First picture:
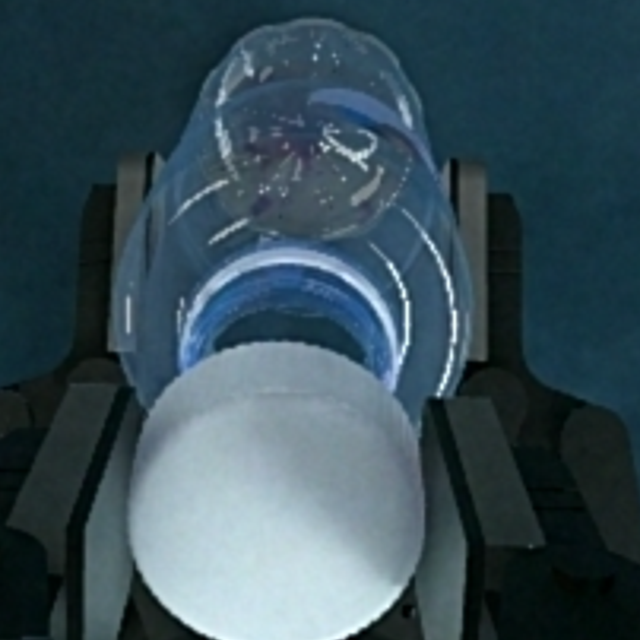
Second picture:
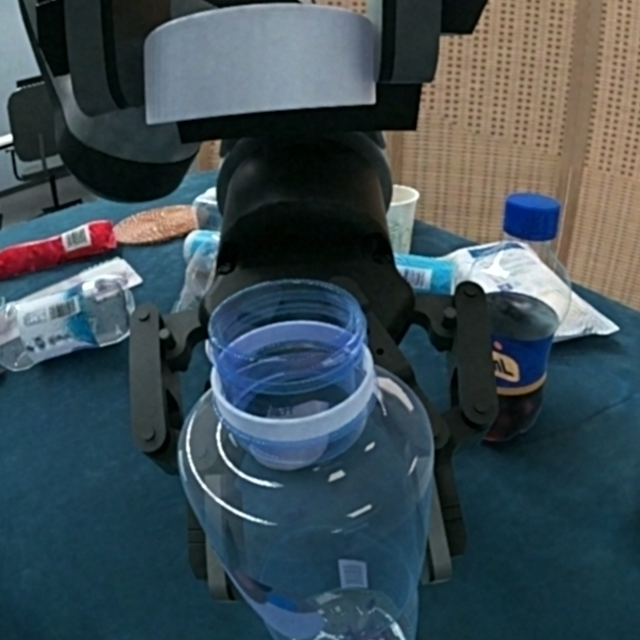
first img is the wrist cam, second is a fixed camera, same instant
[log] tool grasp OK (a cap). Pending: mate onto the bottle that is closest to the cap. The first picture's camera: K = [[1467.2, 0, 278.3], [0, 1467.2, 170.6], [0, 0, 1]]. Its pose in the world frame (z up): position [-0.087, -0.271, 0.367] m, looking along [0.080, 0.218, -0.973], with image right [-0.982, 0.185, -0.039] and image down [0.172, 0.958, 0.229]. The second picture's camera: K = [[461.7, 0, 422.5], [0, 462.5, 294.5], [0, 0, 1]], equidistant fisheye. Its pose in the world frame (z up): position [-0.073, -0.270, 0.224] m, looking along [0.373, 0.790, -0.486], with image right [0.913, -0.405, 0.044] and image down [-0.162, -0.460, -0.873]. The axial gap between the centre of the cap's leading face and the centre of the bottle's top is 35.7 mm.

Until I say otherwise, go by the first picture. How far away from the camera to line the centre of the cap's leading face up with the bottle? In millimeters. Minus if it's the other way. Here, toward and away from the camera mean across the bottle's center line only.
+5.0
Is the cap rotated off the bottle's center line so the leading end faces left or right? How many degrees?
left, 1.3°
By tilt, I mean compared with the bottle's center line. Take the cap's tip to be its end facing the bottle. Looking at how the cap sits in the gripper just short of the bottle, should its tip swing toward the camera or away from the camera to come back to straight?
Its tip should swing 4.9° away from the camera.
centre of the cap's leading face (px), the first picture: (278, 470)
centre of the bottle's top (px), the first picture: (285, 391)
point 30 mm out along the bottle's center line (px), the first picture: (276, 489)
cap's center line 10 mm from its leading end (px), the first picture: (275, 519)
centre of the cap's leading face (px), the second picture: (260, 109)
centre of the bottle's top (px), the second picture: (283, 314)
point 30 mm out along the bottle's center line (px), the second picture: (268, 142)
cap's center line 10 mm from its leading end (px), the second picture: (259, 38)
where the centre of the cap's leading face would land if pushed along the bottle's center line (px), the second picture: (280, 330)
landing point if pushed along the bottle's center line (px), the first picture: (288, 356)
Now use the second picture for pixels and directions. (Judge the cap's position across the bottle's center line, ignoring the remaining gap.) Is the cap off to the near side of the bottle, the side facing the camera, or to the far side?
near
